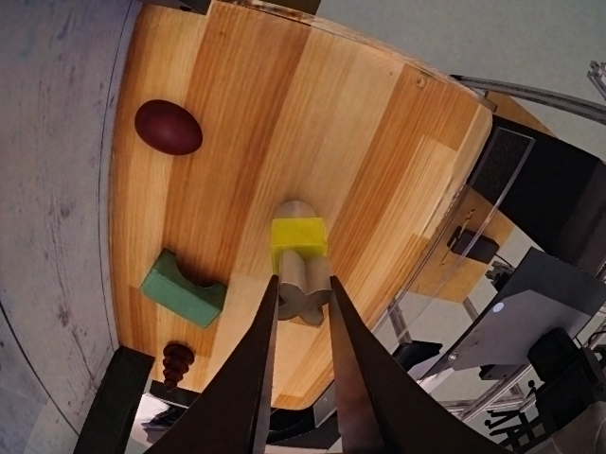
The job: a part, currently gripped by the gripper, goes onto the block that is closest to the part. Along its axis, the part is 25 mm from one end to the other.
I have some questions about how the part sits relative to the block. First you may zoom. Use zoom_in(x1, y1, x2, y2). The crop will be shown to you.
zoom_in(250, 220, 350, 320)
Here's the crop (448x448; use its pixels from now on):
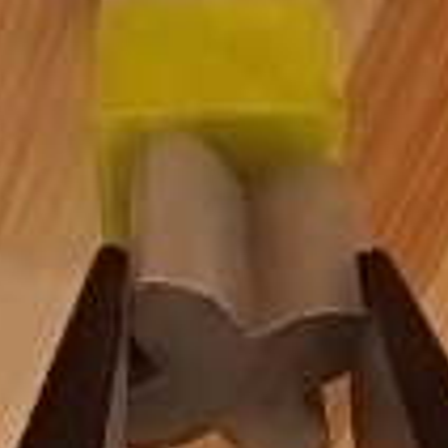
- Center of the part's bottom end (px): x=225, y=230
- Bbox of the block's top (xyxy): [89, 105, 344, 316]
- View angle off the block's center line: 37.5°
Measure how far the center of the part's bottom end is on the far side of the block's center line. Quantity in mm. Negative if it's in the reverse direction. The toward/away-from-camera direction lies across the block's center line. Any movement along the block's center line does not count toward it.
-0.4
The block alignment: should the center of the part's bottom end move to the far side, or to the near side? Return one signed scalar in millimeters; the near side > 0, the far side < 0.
-0.4
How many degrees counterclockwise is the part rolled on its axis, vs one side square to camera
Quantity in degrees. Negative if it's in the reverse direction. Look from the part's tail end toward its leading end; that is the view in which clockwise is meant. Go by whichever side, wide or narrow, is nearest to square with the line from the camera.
-16.6
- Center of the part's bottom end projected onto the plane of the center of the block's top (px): x=224, y=214
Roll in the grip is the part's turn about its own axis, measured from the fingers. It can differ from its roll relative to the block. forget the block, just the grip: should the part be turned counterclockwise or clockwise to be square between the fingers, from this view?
counterclockwise
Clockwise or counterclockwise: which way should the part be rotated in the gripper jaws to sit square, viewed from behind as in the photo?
Counterclockwise
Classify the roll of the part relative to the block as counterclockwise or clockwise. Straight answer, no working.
Clockwise
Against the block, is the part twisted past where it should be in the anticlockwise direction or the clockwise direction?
clockwise
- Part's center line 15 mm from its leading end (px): x=229, y=320
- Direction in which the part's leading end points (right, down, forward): [-0.04, -0.50, 0.87]
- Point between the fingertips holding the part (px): x=231, y=263
